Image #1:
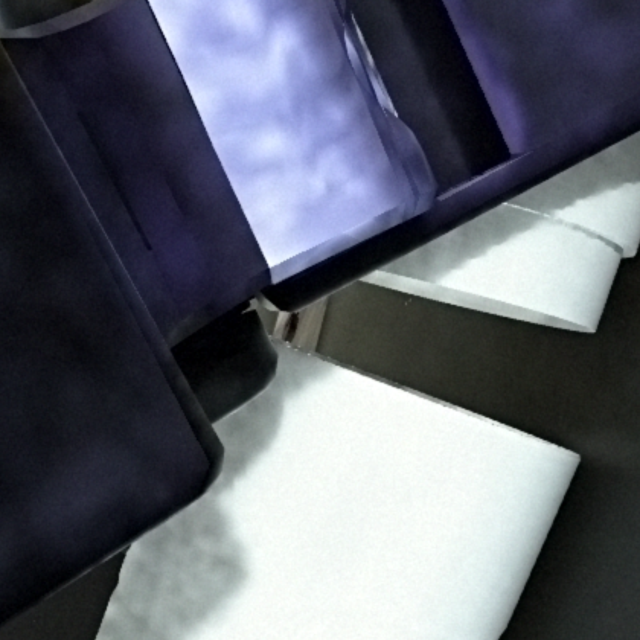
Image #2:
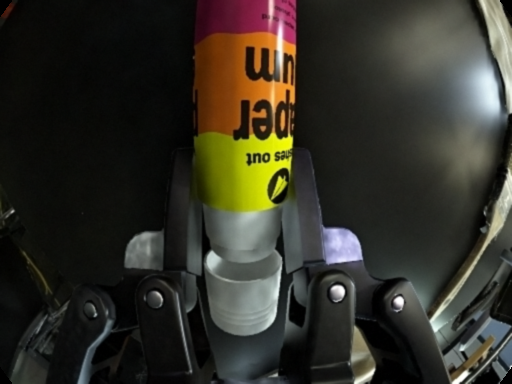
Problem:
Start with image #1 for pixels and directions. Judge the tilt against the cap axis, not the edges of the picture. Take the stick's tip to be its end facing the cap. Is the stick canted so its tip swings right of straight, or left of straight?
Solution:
Right
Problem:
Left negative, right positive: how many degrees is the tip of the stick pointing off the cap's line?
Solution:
6°
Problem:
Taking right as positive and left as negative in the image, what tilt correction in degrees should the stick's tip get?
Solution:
-6°
